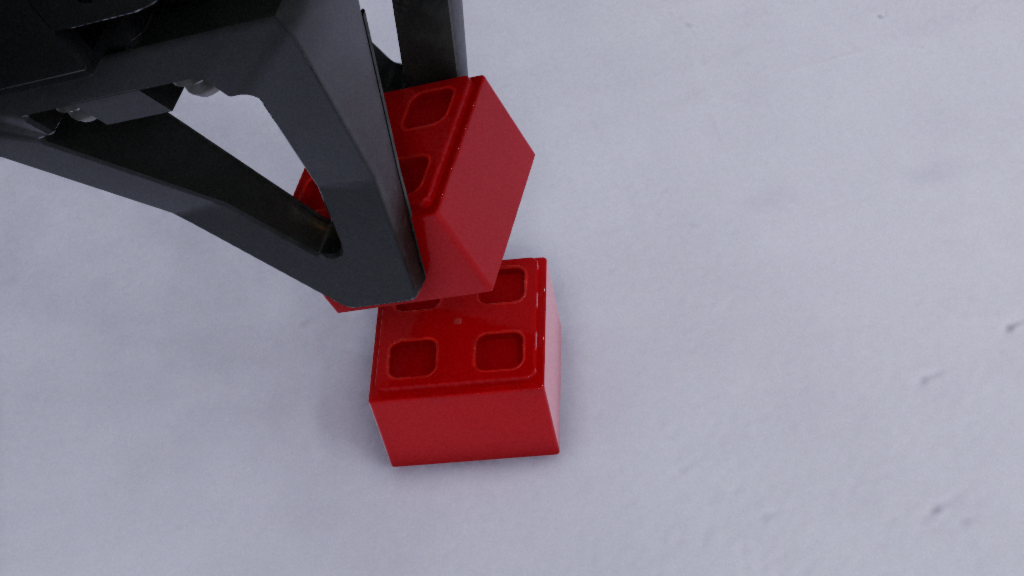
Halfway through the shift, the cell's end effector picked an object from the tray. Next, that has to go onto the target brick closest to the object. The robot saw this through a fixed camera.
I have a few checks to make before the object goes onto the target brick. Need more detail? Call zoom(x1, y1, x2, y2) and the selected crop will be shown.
zoom(240, 130, 630, 520)
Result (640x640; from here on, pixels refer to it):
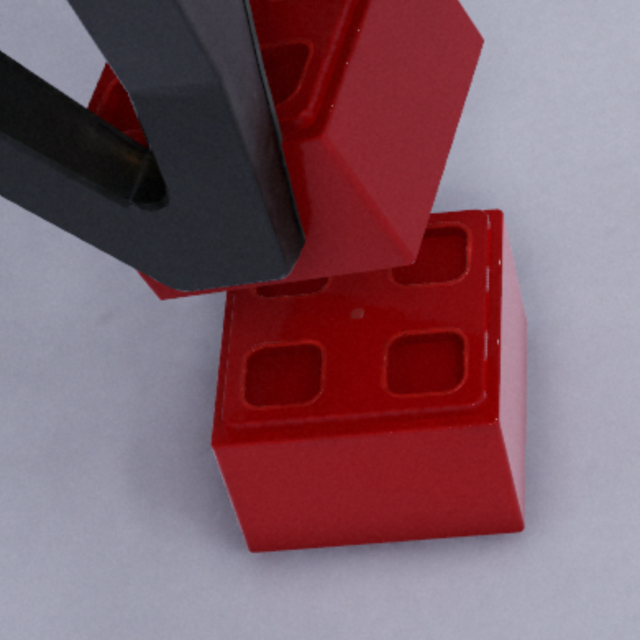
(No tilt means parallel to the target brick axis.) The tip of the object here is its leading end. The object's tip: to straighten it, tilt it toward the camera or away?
Away, by 6°.
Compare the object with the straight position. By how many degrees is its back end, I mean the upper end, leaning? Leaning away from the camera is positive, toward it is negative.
+6°
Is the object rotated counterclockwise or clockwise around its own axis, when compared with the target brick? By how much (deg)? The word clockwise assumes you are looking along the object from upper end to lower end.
clockwise, 13 degrees
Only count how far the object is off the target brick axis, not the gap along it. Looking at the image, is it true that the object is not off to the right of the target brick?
No
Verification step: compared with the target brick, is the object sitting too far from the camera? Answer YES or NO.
YES
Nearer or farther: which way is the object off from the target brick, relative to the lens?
Farther
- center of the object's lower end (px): (323, 169)
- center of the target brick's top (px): (356, 313)
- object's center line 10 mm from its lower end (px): (276, 104)
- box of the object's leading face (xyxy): [157, 37, 486, 302]
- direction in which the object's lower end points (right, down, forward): [0.45, 0.63, 0.63]
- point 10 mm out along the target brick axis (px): (339, 251)
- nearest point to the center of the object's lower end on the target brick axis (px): (319, 182)
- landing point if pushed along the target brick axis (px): (359, 300)
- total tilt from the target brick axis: 18 degrees
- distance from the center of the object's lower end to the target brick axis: 1.9 mm
